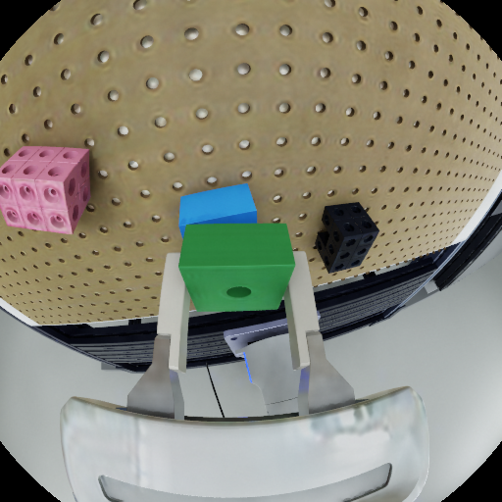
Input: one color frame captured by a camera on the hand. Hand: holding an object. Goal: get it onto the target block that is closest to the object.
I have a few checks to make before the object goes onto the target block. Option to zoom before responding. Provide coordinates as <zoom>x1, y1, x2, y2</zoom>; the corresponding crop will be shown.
<zoom>130, 160, 340, 370</zoom>
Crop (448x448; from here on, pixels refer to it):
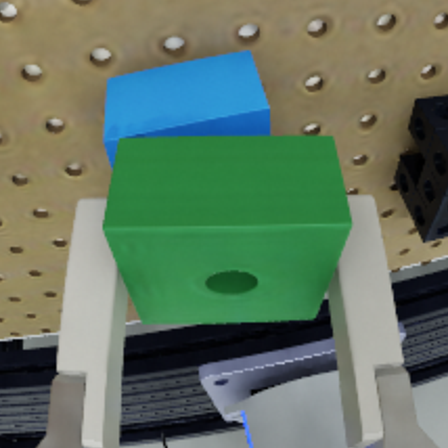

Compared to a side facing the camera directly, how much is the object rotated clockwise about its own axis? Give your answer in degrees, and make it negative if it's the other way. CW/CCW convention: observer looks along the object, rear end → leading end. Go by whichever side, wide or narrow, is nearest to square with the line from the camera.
0

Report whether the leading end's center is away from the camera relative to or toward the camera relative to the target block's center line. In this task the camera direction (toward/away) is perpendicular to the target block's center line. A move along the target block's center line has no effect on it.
Toward

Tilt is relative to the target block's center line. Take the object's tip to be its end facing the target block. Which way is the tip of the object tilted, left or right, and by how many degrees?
Right, 8 degrees

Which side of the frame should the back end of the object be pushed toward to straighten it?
Right

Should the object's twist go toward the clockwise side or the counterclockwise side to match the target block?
counterclockwise

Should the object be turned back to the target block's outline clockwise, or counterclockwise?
counterclockwise
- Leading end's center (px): [226, 200]
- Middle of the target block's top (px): [194, 190]
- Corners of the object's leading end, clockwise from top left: [117, 137], [333, 134], [306, 246], [147, 249]
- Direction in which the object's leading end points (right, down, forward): [-0.05, -0.79, 0.61]
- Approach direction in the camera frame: [-0.20, -0.77, 0.61]
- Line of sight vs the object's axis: 53 deg
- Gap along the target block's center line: 8.5 mm
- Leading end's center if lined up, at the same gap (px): [197, 210]
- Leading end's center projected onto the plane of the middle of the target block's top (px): [222, 181]
